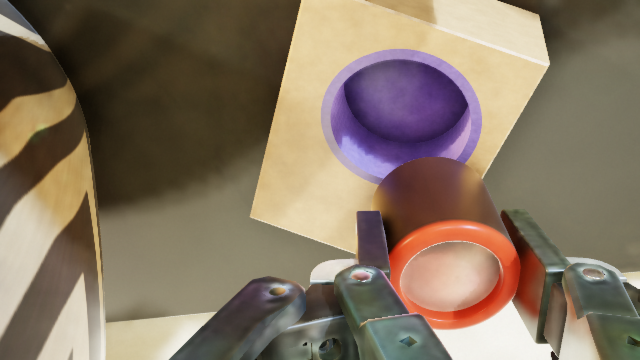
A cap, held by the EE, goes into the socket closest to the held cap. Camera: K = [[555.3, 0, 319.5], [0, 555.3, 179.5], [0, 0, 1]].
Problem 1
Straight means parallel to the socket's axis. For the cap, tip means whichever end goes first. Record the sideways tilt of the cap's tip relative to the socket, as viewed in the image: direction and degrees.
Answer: Left, 11°
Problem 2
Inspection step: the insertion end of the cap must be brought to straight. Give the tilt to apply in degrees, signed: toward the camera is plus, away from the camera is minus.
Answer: 7°
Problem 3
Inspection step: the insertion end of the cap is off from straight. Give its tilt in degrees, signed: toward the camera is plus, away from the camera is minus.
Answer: -7°
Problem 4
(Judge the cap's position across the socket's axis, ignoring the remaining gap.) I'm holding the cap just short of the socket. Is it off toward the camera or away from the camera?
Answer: It's off away from the camera.
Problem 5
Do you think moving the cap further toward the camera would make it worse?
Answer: No
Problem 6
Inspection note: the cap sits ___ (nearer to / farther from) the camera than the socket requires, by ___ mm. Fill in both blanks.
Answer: Farther from, 27 mm
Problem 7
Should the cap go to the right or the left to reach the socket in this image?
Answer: The left
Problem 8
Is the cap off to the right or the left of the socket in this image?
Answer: The right
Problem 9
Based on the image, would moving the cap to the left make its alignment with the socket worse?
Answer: No
